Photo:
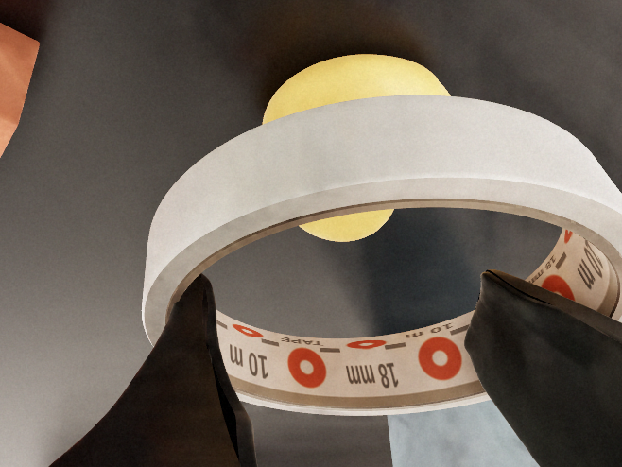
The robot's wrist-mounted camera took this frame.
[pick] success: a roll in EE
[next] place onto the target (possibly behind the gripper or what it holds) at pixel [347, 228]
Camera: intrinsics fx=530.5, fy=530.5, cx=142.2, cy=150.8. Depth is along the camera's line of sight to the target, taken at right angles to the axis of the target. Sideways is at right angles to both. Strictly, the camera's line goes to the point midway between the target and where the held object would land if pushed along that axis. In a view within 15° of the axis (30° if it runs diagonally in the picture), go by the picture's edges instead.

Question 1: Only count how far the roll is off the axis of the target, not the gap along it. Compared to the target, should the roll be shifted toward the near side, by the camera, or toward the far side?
Toward the far side, 3.7 mm.
